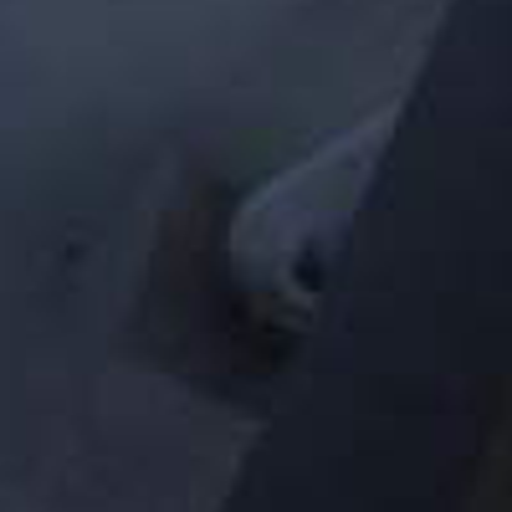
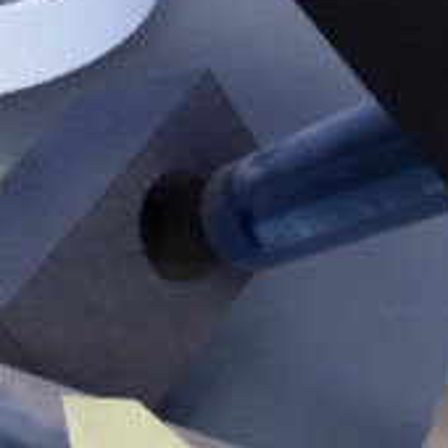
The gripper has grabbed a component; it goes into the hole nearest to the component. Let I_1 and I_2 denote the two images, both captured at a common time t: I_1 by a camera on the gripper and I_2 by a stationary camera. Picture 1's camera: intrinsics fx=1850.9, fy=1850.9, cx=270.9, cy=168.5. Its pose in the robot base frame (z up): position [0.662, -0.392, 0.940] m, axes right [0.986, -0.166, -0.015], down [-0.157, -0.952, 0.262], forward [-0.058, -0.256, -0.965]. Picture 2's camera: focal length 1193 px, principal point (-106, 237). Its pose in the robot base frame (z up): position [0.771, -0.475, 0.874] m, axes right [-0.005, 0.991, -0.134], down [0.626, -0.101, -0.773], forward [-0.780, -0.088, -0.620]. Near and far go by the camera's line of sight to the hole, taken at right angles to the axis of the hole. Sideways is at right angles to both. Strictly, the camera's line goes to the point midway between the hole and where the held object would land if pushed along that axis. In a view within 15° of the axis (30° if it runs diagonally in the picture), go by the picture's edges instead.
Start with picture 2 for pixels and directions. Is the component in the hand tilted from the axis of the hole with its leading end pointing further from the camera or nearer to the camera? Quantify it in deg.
further, 11°
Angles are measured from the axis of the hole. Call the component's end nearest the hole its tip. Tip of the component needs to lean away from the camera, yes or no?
No
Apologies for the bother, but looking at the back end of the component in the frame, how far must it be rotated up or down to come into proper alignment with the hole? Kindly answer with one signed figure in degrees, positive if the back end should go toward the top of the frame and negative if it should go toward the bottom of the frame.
-10°
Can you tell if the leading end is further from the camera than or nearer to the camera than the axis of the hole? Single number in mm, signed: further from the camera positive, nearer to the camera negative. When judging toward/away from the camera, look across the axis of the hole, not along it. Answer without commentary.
7.0
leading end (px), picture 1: (294, 257)
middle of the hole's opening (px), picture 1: (316, 339)
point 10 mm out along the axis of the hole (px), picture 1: (376, 287)
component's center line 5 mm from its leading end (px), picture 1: (322, 242)
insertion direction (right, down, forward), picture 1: [-0.53, 0.52, 0.67]
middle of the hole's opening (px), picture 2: (183, 227)
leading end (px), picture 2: (248, 217)
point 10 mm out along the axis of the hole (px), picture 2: (243, 223)
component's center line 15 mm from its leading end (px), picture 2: (325, 187)
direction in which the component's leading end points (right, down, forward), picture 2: [-0.32, 0.21, 0.92]
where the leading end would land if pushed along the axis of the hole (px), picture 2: (222, 219)
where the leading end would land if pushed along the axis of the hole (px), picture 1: (269, 279)
